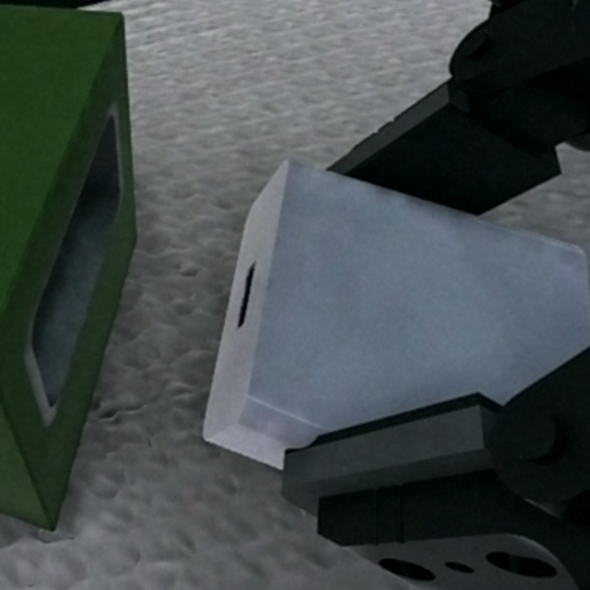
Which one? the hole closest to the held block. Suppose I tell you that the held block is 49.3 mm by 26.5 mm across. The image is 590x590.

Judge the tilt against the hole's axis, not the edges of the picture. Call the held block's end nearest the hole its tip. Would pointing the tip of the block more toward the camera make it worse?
Yes
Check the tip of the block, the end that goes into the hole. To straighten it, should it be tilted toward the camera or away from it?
Away from it
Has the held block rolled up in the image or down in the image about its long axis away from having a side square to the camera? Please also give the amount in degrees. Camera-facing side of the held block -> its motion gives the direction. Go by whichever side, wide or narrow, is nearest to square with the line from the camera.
Up, 23°
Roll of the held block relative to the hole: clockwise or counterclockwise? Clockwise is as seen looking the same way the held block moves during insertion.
Counterclockwise
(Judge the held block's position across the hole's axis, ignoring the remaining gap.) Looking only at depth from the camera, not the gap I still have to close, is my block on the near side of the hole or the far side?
It's on the far side.
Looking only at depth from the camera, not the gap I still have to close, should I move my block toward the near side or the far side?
Toward the near side.
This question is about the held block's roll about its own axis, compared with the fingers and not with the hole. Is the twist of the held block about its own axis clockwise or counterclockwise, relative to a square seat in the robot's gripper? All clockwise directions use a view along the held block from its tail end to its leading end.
Counterclockwise
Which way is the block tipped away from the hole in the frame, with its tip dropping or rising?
rising
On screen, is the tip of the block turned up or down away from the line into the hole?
up
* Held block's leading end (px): [245, 295]
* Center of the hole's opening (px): [84, 253]
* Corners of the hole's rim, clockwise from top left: [113, 104], [120, 200], [52, 416], [28, 333]
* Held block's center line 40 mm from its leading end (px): [479, 375]
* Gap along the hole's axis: 30 mm
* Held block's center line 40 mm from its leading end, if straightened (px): [506, 349]
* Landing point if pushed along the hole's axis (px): [87, 262]
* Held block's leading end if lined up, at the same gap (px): [247, 285]
